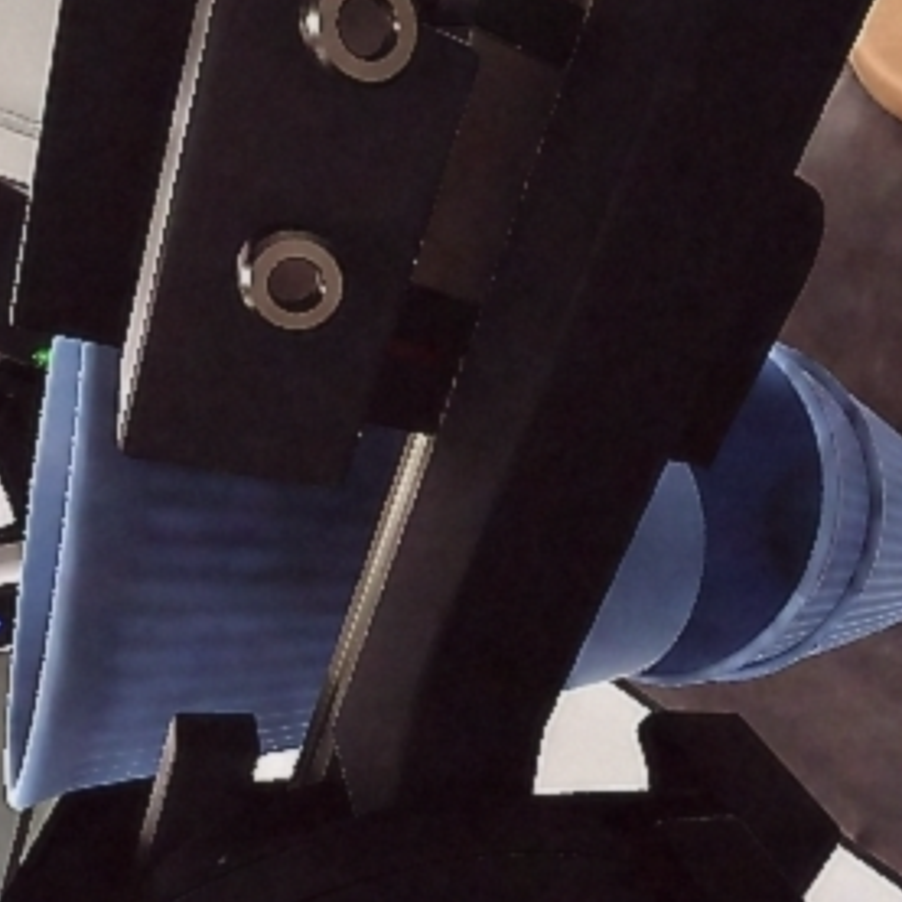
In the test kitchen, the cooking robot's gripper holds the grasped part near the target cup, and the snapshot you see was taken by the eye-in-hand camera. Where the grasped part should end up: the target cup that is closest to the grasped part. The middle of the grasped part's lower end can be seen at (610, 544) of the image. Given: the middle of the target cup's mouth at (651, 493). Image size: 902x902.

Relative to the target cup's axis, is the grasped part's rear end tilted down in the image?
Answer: Yes
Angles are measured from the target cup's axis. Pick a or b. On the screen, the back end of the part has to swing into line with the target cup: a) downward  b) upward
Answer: b
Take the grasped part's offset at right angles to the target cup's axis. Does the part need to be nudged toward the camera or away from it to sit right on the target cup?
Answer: Toward it
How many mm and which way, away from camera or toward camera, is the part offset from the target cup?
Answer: 2.4 mm away from the camera.
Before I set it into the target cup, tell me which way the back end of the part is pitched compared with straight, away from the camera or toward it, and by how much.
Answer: Away from the camera by 11°
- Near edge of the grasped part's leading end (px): (707, 563)
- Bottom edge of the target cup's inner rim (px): (629, 667)
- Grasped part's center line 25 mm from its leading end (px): (515, 537)
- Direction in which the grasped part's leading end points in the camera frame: [0.84, 0.11, 0.54]
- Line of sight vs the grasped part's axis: 49°
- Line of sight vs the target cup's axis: 36°
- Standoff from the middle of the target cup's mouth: 8.9 mm
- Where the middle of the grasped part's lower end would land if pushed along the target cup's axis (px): (635, 546)
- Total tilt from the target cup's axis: 11°
